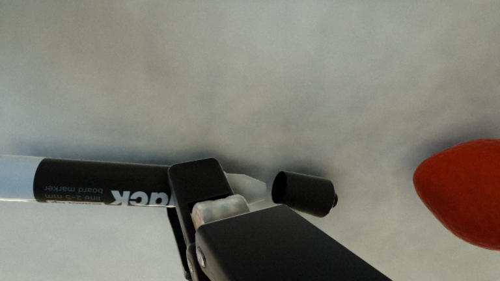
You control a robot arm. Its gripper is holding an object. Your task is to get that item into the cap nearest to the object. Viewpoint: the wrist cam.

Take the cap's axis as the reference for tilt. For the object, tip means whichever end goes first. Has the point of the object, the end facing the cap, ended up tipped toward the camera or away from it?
Toward the camera
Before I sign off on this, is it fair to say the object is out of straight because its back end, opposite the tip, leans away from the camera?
Yes
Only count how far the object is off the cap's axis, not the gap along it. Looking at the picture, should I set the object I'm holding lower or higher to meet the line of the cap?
higher
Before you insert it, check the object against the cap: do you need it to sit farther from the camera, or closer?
Closer
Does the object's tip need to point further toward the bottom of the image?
Yes
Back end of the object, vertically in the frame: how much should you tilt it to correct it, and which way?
10°, up
